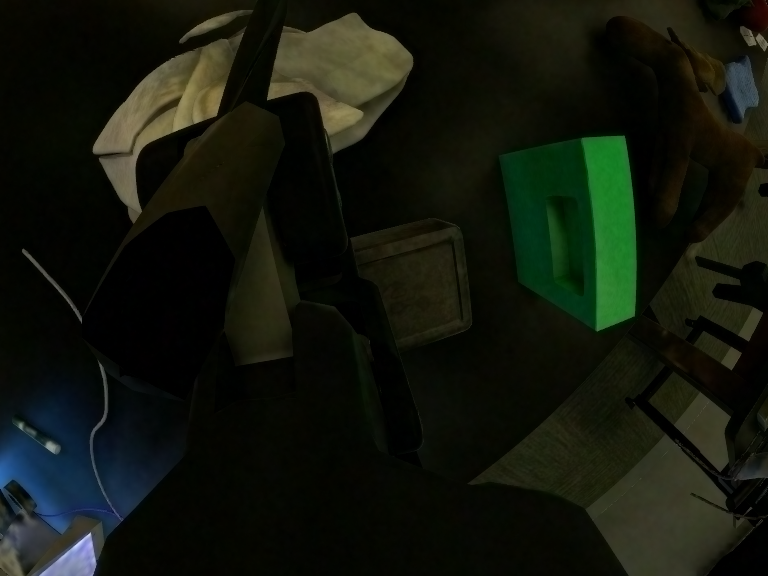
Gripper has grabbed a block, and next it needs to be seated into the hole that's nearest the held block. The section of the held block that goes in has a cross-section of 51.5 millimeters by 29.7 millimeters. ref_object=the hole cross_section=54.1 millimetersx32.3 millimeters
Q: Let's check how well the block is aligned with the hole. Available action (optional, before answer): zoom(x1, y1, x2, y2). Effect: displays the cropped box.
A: zoom(290, 80, 660, 450)
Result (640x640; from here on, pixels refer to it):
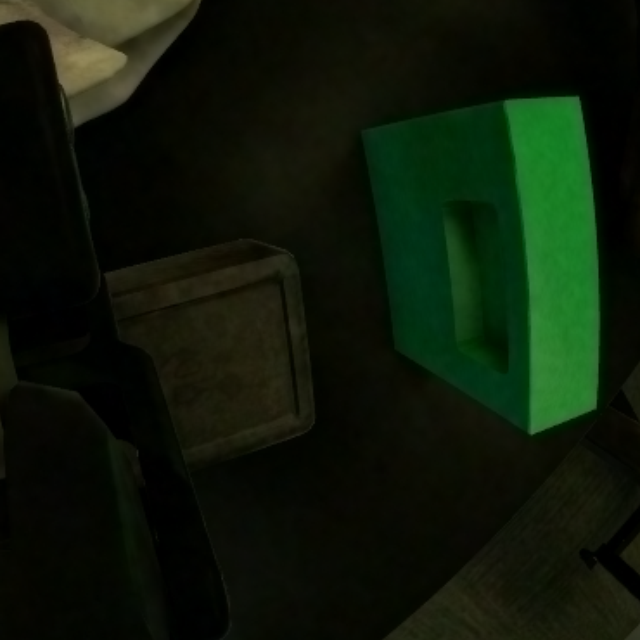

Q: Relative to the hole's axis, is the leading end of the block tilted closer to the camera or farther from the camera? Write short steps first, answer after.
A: If it were straight, the block would be seen about 77° from end-on
It's seen about 68° from end-on
Its back end leans 77 - 68 = 9° closer to the camera, so its leading end points farther from the camera
Final answer: farther

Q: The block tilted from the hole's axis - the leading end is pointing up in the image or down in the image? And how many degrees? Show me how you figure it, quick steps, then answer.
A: Leading end at (289, 329)
30 mm back along its center line: (188, 359)
If it were straight, that would be at (185, 355)
The difference has a component of 4.5 px down in the image
At about 3.71 px/mm, that's 4.5 / 3.71 = 1.2 mm
Its back end leans asin(1.2 / 30) = 2° that way, so its leading end points up in the image
Final answer: 2° up

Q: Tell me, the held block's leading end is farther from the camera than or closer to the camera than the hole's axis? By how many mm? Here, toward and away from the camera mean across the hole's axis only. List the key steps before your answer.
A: Leading end at (289, 329), hole at (476, 284)
Gap along the axis ≈ 66.4 mm
Pushed straight in, it lands at (485, 281)
Its miss has a component of 9.5 px closer to the camera
Scale that way ≈ 1.64 px/mm
Offset = 9.5 / 1.64 = 5.8 mm
Final answer: 5.8 mm closer

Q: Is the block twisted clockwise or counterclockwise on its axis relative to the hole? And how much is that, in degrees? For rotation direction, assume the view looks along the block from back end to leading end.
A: 5° clockwise

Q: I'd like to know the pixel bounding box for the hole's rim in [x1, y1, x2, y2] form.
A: [440, 198, 508, 377]

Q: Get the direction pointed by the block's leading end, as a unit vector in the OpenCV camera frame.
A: [0.95, -0.27, 0.16]
